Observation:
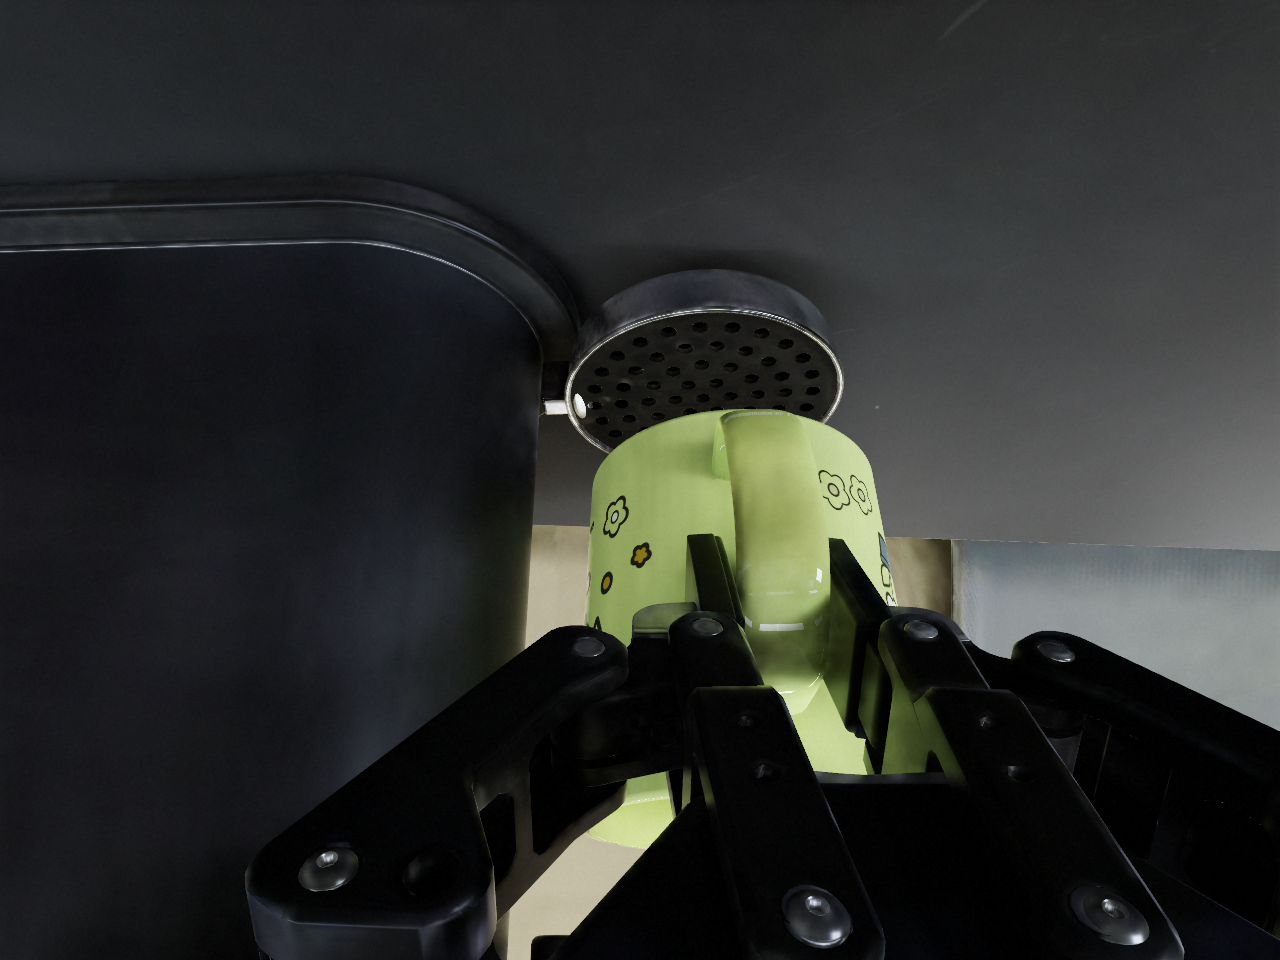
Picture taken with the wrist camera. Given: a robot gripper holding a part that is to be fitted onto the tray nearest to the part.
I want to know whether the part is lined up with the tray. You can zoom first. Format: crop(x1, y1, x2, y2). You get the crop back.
crop(390, 220, 990, 820)
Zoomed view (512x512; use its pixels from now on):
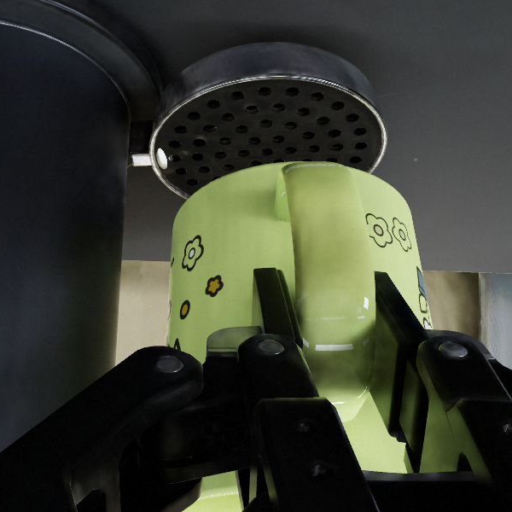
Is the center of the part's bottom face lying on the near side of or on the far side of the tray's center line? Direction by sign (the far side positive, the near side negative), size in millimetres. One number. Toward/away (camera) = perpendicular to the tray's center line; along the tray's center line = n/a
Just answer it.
-0.6
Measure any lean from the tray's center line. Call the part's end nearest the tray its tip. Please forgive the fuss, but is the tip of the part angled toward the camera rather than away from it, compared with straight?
No
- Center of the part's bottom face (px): (290, 230)
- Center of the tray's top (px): (257, 155)
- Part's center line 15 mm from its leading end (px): (292, 268)
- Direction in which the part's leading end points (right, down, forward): [0.01, -0.84, 0.54]
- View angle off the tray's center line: 56°
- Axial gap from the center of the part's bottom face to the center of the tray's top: 33.3 mm
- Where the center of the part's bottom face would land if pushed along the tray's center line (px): (284, 153)
